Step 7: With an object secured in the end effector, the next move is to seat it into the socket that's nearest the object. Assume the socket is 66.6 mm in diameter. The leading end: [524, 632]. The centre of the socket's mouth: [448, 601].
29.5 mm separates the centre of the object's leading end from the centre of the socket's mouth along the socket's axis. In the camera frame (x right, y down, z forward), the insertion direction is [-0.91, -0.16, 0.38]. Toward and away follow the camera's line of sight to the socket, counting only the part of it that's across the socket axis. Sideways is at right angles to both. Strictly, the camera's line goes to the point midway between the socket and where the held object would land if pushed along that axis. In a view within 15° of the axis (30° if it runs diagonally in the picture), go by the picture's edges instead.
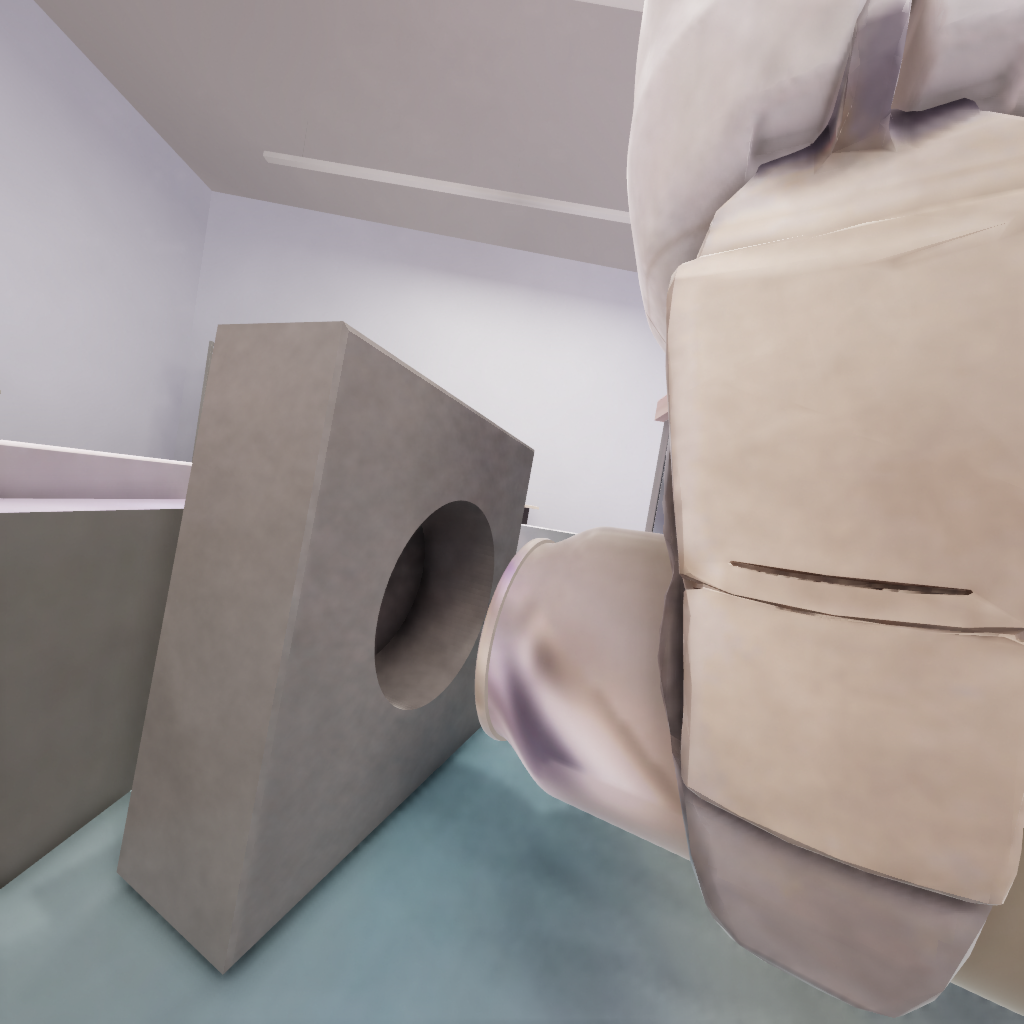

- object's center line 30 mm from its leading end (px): [633, 663]
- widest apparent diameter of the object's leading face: 206 px
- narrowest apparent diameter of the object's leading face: 72 px
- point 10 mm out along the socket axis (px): [474, 609]
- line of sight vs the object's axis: 69 degrees
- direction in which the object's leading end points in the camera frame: [-0.89, -0.12, 0.44]
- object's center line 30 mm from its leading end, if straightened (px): [633, 665]
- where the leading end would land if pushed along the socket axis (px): [436, 606]
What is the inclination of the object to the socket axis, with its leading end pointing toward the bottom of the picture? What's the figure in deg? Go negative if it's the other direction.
1
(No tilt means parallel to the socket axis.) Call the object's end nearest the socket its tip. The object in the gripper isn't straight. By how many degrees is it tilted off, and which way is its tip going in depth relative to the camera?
4°, tip away from the camera
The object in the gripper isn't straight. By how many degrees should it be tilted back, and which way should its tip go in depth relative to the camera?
4°, tip toward the camera
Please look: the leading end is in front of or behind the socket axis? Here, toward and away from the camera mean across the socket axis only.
in front
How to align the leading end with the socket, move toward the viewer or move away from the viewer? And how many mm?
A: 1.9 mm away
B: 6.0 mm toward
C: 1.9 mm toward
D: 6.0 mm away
D
